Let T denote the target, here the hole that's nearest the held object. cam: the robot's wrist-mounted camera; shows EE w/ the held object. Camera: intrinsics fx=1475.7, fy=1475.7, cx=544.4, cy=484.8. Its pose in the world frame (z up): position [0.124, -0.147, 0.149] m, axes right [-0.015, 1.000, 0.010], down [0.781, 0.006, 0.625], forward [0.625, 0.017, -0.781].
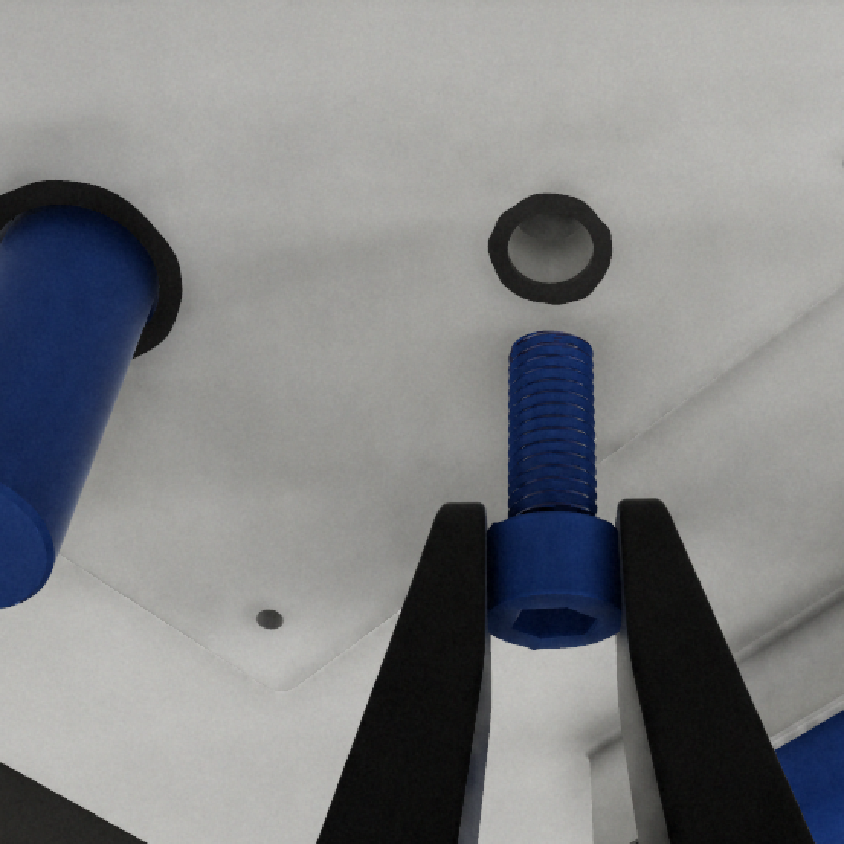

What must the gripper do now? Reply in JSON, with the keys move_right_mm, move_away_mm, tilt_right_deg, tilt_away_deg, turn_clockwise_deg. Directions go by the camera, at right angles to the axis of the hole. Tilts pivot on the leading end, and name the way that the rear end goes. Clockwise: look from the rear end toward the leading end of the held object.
{"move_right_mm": 0.2, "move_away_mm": -2.5, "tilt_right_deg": 1, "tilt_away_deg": -23, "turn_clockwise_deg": 0}
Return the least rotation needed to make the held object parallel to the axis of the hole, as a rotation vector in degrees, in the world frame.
[0, -23, 0]
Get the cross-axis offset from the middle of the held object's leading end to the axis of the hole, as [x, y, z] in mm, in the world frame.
[-2.5, 0.1, 0.0]
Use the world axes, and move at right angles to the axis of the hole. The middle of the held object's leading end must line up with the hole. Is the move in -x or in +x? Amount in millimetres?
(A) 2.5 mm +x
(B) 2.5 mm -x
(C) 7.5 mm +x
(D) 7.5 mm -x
B
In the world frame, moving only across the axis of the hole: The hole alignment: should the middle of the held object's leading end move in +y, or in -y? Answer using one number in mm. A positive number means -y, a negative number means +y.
-0.1
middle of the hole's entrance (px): (550, 250)
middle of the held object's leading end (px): (550, 351)
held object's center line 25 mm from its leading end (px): (553, 590)
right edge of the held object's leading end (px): (593, 350)
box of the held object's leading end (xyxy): [508, 327, 593, 373]
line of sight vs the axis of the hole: 30 deg
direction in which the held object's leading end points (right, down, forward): [-0.01, -0.88, 0.47]
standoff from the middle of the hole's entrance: 14.8 mm
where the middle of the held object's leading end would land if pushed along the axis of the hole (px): (549, 271)
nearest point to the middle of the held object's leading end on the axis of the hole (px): (552, 329)
